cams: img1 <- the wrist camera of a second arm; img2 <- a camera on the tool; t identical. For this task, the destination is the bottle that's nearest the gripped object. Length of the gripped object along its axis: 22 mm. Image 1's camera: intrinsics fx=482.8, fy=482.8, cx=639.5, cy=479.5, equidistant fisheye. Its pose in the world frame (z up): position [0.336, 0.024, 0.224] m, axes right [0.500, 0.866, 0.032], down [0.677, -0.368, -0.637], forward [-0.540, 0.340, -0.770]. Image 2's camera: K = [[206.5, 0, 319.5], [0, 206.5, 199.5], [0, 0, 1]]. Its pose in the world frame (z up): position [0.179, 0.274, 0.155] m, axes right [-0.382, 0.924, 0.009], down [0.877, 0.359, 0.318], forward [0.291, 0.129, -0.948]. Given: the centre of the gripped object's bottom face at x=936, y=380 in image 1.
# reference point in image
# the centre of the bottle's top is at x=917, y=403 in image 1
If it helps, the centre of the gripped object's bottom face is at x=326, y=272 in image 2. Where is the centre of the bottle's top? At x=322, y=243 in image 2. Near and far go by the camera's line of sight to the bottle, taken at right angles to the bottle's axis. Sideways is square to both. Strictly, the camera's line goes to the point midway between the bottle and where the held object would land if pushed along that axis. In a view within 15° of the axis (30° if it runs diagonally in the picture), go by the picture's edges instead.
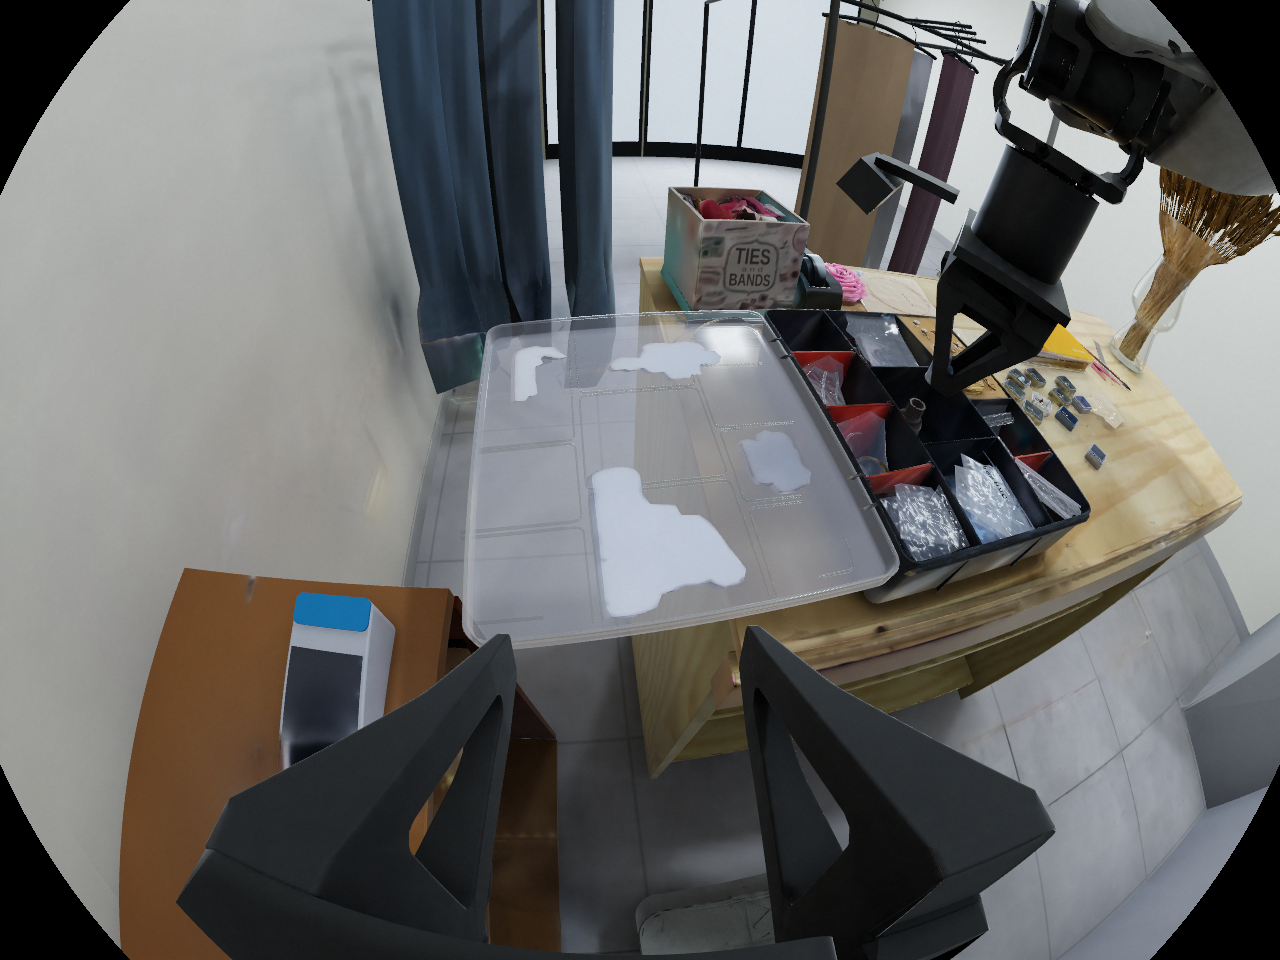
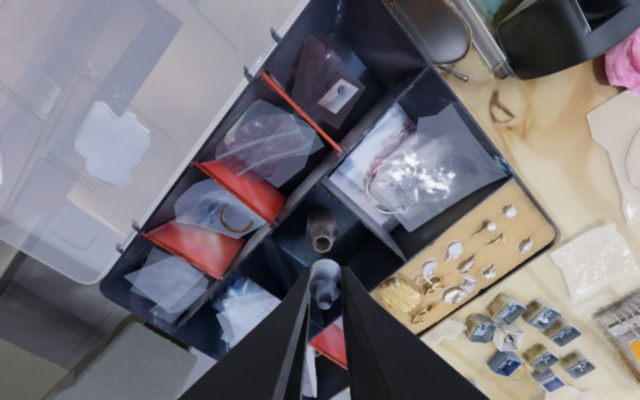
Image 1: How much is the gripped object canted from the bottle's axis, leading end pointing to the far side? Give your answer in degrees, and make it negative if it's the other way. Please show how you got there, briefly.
If it were straight, the gripped object would be seen about 62° from end-on
It's seen about 58° from end-on
Its back end leans 62 - 58 = 4° to the near side, so its leading end points to the far side
Final answer: 4
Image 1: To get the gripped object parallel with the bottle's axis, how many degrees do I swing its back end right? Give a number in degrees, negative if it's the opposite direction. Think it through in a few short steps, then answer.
Leading end at x=936, y=380
10 mm back along its center line: x=941, y=369
If it were straight, that would be at x=941, y=369
The difference has a component of 0.1 px left
At about 1.52 px/mm, that's 0.1 / 1.52 = 0.1 mm
Its back end leans asin(0.1 / 10) = 1° that way, so its leading end points right
Final answer: 1
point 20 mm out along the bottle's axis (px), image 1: x=929, y=381
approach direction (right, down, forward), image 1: [-0.03, 0.64, 0.77]
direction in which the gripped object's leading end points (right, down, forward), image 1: [0.02, 0.60, 0.80]
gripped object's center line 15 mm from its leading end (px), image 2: x=325, y=293
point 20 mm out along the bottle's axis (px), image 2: x=323, y=263
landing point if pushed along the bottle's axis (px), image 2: x=324, y=249
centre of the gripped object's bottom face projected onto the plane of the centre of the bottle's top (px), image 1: x=923, y=405
